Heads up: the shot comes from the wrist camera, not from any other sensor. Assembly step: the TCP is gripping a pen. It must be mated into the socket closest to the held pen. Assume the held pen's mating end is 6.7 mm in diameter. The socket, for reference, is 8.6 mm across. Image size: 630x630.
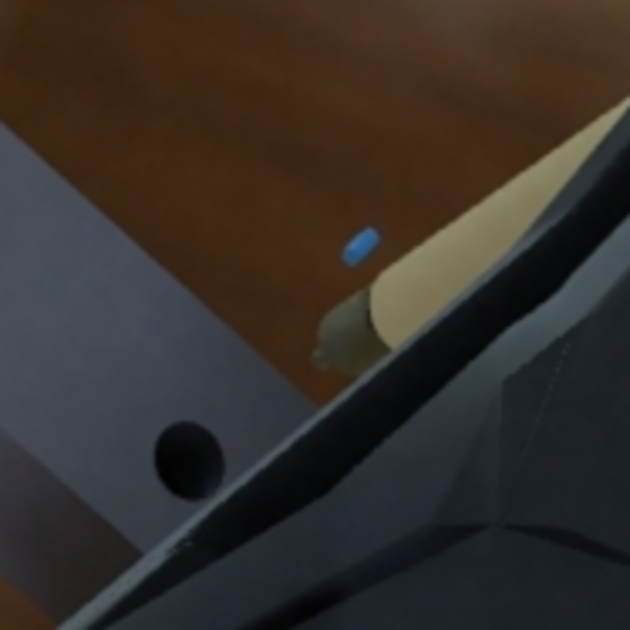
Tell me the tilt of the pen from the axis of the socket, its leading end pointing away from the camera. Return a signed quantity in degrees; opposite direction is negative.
6
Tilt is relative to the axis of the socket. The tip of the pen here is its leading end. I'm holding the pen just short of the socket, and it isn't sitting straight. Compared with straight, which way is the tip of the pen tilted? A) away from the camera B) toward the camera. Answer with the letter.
A
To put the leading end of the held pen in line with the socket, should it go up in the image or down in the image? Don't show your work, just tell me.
down
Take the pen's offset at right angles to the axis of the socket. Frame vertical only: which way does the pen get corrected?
Toward the bottom
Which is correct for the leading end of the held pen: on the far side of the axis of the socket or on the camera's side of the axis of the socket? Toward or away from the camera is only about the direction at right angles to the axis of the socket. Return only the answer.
camera's side
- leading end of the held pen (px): (316, 362)
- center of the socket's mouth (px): (189, 460)
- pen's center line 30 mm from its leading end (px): (464, 263)
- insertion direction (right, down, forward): [-0.52, 0.51, 0.68]
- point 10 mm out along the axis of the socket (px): (233, 432)
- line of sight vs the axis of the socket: 32°
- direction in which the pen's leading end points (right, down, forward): [-0.45, 0.49, 0.75]
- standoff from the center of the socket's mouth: 30.4 mm
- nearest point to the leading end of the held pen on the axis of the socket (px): (330, 369)
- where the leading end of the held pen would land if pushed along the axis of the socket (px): (176, 453)
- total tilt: 6°
